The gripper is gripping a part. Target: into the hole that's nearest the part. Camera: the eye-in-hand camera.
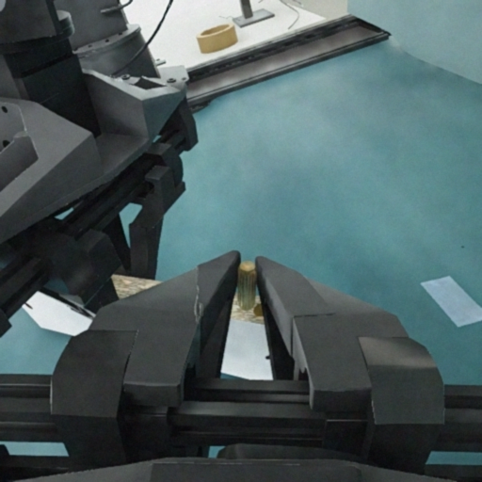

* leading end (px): (246, 306)
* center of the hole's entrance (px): (261, 309)
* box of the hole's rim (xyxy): [253, 303, 270, 316]
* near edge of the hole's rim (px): (264, 316)
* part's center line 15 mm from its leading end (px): (247, 282)
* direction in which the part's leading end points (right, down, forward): [-0.02, 0.76, 0.65]
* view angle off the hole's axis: 43°
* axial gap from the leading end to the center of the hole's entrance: 6.3 mm
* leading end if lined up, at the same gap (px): (258, 300)
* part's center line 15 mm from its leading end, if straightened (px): (237, 282)
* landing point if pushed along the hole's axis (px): (249, 315)
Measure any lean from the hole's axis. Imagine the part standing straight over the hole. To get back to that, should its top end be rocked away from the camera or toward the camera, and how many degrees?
Away from the camera, 6 degrees.
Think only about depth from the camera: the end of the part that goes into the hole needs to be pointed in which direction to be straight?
Toward the camera
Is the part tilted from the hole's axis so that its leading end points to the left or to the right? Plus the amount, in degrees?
left, 15°
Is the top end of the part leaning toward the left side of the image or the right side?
Right side
